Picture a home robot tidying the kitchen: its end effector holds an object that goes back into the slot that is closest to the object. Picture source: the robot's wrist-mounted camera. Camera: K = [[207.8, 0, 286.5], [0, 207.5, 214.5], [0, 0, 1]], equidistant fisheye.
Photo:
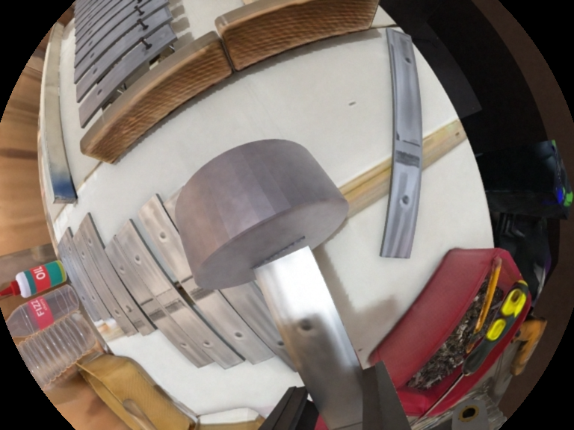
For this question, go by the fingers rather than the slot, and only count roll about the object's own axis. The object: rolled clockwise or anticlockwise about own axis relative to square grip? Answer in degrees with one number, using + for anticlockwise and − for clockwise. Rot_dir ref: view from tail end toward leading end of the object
-5
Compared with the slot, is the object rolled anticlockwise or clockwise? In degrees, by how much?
anticlockwise, 1°
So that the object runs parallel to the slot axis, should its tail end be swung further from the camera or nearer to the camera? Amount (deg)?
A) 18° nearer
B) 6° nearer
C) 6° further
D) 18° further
B
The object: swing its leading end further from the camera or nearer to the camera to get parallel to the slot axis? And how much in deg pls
further, 6°
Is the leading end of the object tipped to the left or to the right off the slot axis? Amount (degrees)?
right, 6°
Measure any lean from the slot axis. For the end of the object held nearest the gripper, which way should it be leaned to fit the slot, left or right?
right
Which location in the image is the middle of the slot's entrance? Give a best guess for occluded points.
(277, 253)
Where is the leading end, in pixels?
(281, 258)
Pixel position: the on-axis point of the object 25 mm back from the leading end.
(299, 301)
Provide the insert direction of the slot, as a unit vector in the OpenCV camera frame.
[-0.47, -0.80, 0.38]
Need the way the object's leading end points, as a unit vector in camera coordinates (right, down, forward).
[-0.38, -0.88, 0.29]
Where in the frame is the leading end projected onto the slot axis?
(280, 258)
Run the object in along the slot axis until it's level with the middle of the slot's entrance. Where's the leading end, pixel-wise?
(278, 253)
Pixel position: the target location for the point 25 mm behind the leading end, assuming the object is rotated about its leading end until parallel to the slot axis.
(304, 299)
